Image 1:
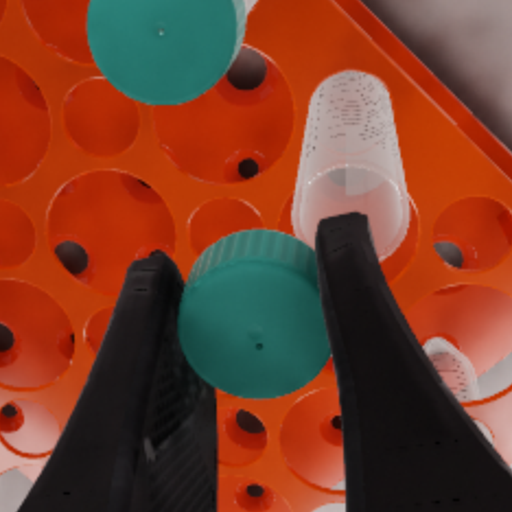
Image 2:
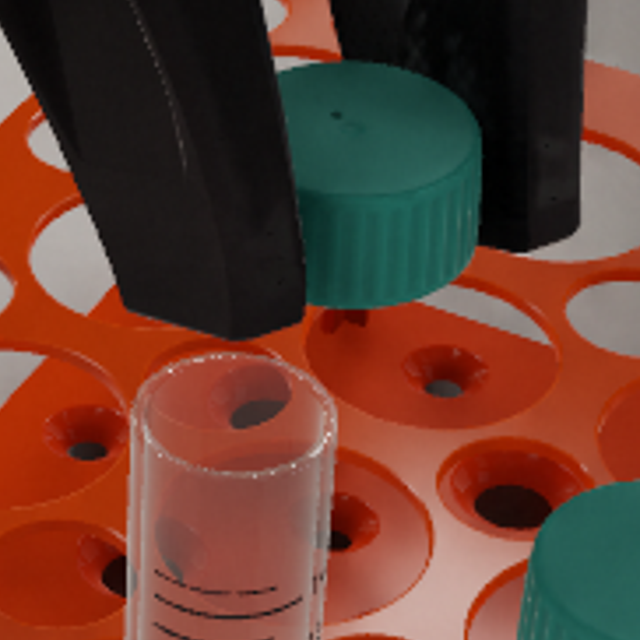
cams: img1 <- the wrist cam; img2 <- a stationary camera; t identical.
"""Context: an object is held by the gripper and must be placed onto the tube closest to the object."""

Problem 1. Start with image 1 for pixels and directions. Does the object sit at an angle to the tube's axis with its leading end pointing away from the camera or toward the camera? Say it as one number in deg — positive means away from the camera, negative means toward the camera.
-1
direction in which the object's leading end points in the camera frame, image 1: [0.16, -0.44, 0.88]
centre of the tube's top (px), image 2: (234, 415)
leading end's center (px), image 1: (260, 299)
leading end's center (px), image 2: (346, 233)
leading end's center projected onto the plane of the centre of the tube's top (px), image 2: (339, 324)
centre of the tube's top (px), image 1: (350, 216)
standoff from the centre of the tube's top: 9 mm
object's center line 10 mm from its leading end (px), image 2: (351, 132)
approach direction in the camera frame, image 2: [-0.03, 0.83, 0.56]
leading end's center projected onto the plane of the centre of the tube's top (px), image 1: (265, 274)

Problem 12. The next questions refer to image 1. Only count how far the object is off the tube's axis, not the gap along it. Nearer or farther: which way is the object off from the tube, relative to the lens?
Farther

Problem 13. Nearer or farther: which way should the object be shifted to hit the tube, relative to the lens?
Nearer
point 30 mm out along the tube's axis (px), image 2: (251, 104)

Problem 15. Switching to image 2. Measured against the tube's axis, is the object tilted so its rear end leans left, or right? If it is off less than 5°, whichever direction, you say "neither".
neither

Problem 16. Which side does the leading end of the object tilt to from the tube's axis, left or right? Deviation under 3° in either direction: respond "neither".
neither
